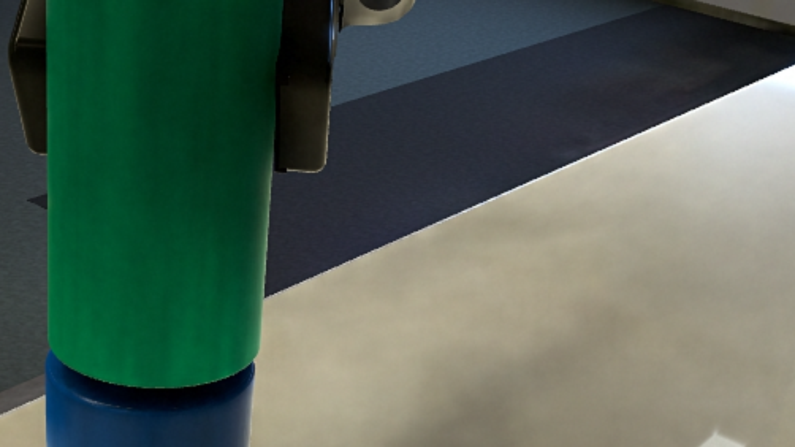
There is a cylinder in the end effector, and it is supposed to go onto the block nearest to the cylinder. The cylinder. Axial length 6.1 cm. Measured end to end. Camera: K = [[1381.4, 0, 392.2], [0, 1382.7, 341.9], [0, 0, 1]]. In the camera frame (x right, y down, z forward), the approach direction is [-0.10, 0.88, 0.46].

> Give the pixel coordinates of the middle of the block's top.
(151, 358)
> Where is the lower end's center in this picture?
(155, 342)
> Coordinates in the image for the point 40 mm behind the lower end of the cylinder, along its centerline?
(164, 64)
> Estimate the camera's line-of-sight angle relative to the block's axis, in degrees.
61°
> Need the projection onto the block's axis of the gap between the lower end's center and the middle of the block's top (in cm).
0.28 cm
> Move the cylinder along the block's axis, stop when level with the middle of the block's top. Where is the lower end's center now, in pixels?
(155, 360)
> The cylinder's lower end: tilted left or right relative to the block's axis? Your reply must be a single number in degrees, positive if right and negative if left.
0
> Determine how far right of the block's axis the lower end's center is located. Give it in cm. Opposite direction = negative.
+0.05
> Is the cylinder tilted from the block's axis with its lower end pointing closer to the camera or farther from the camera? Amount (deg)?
closer, 3°
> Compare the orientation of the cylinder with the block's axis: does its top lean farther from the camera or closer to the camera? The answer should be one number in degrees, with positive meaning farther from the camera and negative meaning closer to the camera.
+3
